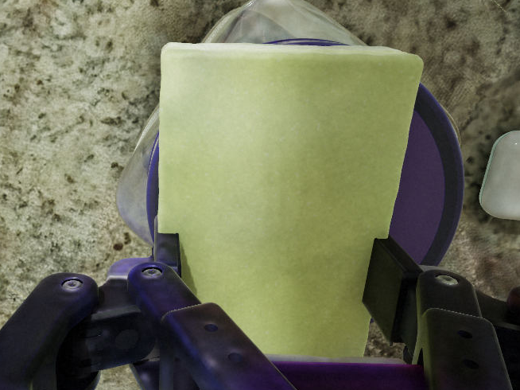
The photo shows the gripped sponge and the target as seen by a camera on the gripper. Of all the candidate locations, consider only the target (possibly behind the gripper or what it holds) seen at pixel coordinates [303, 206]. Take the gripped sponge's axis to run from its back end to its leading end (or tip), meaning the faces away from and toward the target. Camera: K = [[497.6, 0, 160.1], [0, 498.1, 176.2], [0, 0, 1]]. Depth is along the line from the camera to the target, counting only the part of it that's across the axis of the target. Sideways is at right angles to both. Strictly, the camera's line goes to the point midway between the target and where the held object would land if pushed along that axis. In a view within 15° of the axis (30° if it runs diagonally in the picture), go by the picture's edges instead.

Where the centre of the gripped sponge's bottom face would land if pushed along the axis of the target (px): (255, 206)
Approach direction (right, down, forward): [0.05, -0.27, 0.96]
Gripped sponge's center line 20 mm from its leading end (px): (271, 248)
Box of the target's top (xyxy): [149, 45, 465, 341]
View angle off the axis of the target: 23°
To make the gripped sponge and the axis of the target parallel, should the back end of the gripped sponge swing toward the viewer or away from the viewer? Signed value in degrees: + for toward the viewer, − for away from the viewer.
6
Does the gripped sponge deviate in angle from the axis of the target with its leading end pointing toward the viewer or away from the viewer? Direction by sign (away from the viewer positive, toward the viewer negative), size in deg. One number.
-6
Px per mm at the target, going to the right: 2.8
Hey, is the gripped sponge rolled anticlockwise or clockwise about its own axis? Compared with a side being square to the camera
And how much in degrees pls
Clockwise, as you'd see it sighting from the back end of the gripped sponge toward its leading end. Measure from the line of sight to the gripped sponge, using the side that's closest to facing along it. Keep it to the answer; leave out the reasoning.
Clockwise, 23°
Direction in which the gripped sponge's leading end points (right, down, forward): [0.02, -0.37, 0.93]
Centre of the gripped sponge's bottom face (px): (260, 218)
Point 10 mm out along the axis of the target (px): (309, 215)
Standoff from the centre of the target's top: 12 mm
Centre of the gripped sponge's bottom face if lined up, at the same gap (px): (311, 218)
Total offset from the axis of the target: 17 mm
